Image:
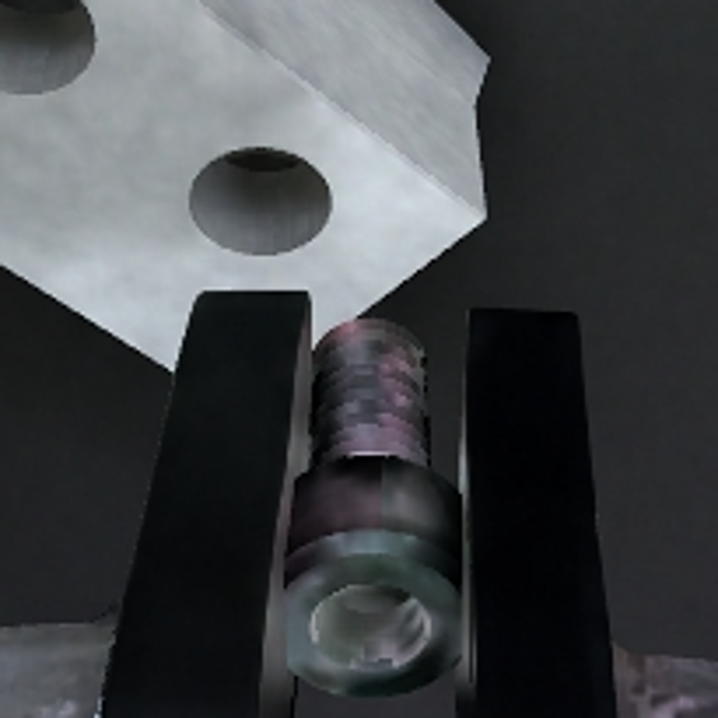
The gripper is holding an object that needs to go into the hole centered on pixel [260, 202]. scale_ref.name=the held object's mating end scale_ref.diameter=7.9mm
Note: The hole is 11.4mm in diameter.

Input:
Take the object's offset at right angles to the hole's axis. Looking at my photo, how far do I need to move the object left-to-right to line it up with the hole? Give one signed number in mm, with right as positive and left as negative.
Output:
-8 mm
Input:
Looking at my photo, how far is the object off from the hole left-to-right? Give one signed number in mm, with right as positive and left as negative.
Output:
+8 mm
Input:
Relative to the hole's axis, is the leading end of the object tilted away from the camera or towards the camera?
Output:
away
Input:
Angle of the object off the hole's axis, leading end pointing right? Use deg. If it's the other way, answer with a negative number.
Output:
1
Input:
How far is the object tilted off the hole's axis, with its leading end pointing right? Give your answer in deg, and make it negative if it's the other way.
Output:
1
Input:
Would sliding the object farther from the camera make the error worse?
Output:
No
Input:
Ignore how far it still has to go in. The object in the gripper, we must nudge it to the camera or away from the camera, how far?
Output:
Away from the camera, 4 mm.
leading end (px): (368, 364)
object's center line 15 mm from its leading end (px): (369, 520)
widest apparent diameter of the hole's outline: 144 px
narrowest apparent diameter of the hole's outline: 108 px
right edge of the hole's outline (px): (332, 203)
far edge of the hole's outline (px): (260, 256)
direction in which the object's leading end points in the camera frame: [-0.01, -0.46, 0.89]
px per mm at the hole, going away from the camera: 9.4
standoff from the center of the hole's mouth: 22 mm
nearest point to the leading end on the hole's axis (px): (249, 408)
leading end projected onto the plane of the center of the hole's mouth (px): (364, 161)
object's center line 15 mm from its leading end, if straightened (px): (372, 544)
